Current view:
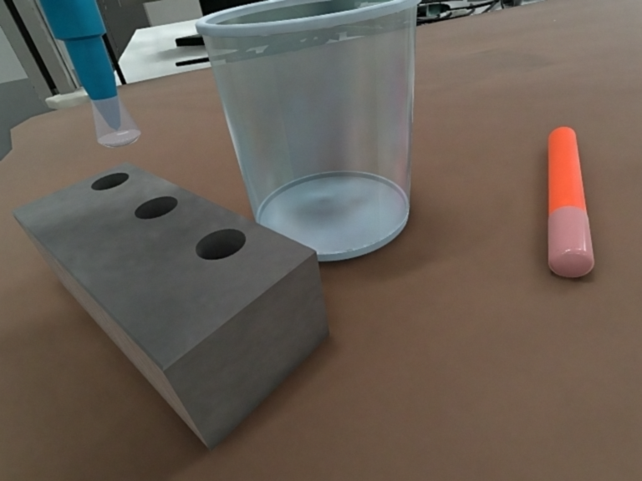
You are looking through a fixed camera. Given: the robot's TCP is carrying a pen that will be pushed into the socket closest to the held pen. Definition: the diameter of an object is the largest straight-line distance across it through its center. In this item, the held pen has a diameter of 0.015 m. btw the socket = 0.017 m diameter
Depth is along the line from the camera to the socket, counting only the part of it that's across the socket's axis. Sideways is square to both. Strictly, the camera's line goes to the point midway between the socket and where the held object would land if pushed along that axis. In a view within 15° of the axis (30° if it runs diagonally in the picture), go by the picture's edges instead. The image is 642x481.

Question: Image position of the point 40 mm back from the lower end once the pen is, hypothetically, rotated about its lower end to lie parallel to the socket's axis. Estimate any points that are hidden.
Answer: (66, 18)
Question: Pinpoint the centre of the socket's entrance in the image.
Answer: (156, 207)
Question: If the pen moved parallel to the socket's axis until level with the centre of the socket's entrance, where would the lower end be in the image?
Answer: (149, 204)
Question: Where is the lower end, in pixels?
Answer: (121, 141)
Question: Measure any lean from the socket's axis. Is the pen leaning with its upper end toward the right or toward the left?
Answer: Its upper end is leaning toward the right.
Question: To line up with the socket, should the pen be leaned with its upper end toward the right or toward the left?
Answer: Its upper end should be leaned toward the left.
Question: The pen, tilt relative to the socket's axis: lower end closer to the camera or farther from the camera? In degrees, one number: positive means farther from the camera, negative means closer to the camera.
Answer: -1
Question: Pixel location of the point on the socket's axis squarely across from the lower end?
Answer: (128, 143)
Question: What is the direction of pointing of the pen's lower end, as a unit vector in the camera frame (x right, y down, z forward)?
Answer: [0.08, 0.83, 0.56]
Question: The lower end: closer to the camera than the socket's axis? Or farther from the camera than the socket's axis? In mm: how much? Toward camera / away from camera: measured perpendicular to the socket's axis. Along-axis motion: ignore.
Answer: Farther, 4.2 mm
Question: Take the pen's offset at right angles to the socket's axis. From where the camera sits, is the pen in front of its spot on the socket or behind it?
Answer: behind
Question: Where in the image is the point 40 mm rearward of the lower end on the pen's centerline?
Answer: (74, 17)
